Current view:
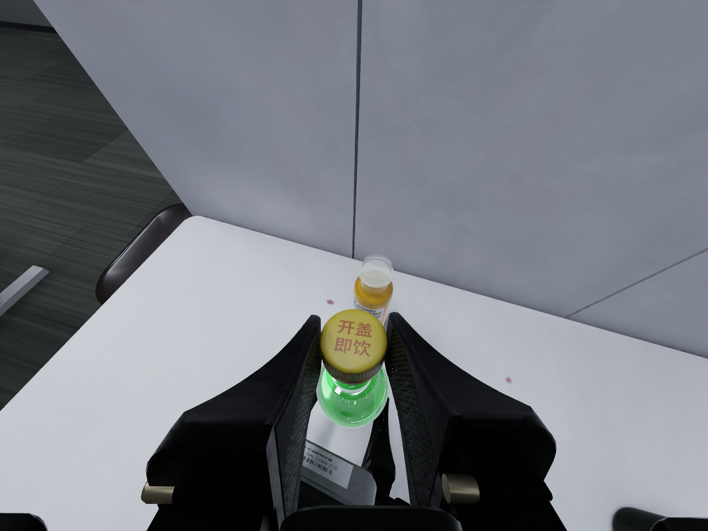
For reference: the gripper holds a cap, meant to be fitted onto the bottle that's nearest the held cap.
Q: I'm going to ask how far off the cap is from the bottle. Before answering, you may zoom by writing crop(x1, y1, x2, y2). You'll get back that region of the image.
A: crop(290, 280, 420, 410)
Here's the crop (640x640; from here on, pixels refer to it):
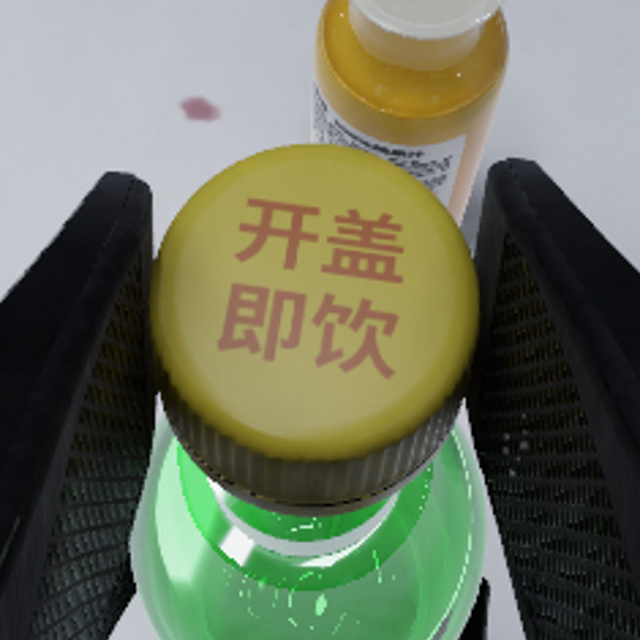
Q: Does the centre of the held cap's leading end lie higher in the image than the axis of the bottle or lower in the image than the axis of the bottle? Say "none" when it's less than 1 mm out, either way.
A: none
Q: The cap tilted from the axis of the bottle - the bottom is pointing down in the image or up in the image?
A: down
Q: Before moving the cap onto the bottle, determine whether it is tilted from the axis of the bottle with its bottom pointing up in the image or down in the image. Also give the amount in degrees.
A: down, 6°
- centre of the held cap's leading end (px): (311, 352)
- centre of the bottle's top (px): (304, 420)
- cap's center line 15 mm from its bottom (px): (314, 290)
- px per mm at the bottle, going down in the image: 8.8
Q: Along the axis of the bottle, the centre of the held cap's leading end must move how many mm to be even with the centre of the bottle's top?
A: Hard to tell from nearly end-on: about 21 to 38 mm. A side view would help.
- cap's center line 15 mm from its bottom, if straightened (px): (312, 309)
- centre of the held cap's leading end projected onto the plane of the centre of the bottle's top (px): (310, 417)
